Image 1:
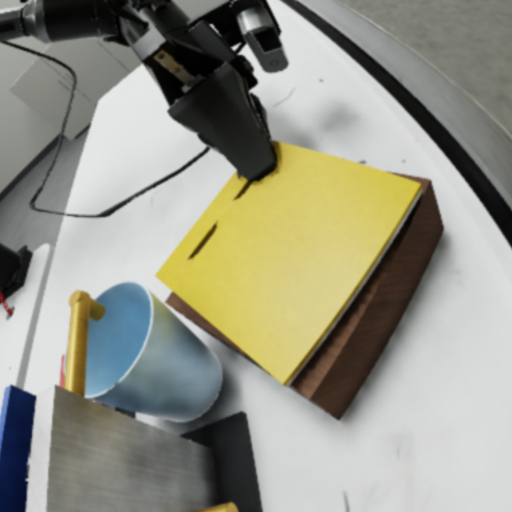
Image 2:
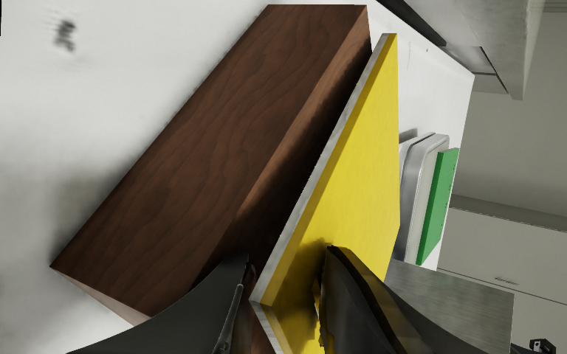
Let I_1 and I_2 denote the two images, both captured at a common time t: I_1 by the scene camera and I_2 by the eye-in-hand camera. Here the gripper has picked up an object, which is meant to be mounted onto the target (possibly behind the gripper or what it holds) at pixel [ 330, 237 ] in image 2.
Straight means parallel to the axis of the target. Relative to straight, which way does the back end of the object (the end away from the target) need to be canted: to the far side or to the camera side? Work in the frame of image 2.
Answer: Camera side
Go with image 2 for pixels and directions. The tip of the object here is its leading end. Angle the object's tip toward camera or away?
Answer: away
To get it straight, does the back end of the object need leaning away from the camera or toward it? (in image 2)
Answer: Toward the camera
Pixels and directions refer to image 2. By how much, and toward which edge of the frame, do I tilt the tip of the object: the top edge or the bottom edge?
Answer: 3.4° toward the top edge
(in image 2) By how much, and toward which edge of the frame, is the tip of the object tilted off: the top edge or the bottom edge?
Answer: 3.4° toward the bottom edge
